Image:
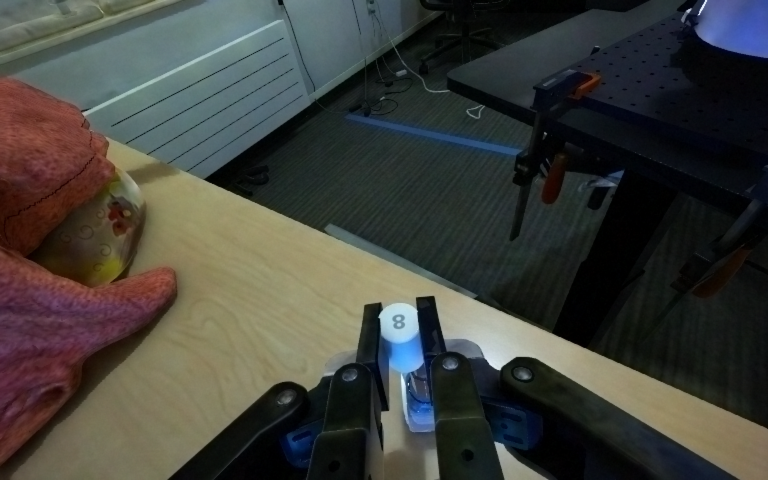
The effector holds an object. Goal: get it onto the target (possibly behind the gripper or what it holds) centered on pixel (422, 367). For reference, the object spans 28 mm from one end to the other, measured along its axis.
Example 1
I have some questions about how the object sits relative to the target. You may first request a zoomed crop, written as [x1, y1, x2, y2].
[360, 310, 460, 410]
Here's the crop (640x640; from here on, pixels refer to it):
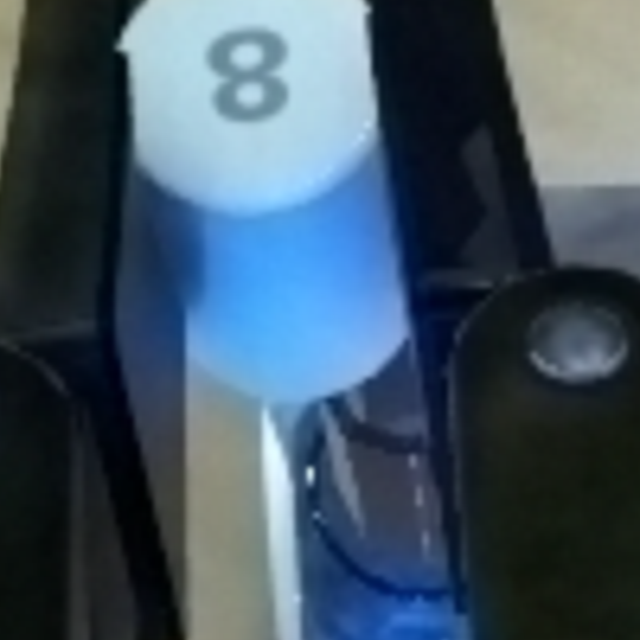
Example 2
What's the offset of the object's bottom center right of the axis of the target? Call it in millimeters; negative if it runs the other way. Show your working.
Bottom at (294, 271), target at (401, 365)
Gap along the axis ≈ 20.8 mm
Pushed straight on, it lands at (321, 386)
Its miss has a component of 81.8 px left
Scale that way ≈ 13.18 px/mm
Offset = 81.8 / 13.18 = 6.2 mm
Final answer: -6.2
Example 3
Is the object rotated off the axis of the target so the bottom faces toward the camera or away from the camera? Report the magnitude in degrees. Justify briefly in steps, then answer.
Bottom at (294, 271)
20 mm back along its center line: (263, 133)
If it were straight, that would be at (262, 135)
The difference has a component of 1.4 px away from the camera
At about 14.92 px/mm, that's 1.4 / 14.92 = 0.1 mm
Its upper end leans asin(0.1 / 20) = 0° that way
Final answer: 0°
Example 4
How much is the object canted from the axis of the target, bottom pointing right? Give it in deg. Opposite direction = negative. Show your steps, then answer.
Bottom at (294, 271)
20 mm back along its center line: (263, 133)
If it were straight, that would be at (262, 135)
The difference has a component of 1.2 px right
At about 16.19 px/mm, that's 1.2 / 16.19 = 0.1 mm
Its upper end leans asin(0.1 / 20) = 0° that way
Final answer: 0
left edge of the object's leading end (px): (167, 295)
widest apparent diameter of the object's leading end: 259 px
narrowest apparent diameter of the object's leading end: 249 px
